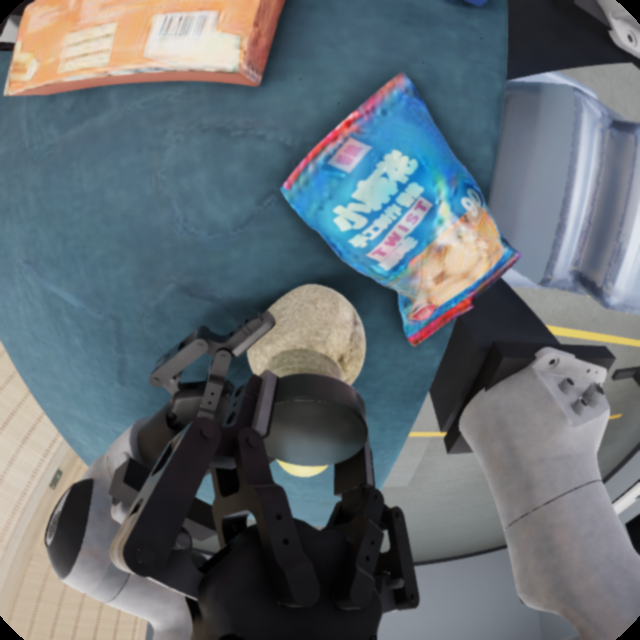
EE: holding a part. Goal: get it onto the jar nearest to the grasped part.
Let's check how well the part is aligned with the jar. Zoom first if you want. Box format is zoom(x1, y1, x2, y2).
zoom(220, 280, 400, 460)
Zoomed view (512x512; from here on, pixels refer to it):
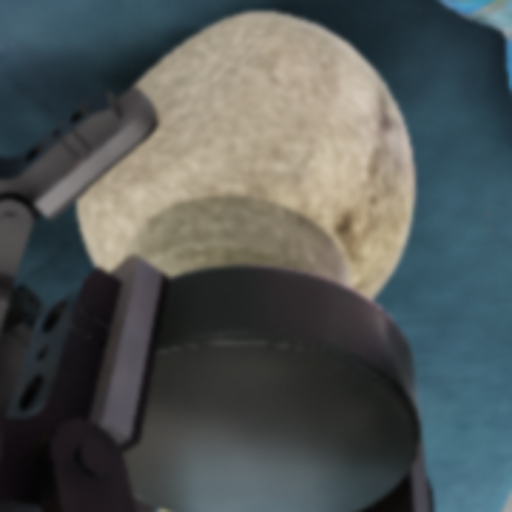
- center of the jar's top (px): [229, 334]
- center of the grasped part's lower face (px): [256, 376]
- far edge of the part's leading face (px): [245, 463]
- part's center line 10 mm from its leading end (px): [253, 417]
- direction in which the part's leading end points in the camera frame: [0.03, -0.53, 0.85]
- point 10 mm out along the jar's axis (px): [224, 368]
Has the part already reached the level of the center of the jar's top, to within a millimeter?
no
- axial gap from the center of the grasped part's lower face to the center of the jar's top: 24 mm
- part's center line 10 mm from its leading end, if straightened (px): [252, 417]
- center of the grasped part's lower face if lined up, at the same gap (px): [218, 420]
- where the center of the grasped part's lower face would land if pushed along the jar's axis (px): [264, 287]
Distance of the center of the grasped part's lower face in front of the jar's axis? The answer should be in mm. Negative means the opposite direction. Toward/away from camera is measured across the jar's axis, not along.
16
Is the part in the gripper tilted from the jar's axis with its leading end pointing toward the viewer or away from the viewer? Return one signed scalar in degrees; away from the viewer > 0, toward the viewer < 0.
1.4
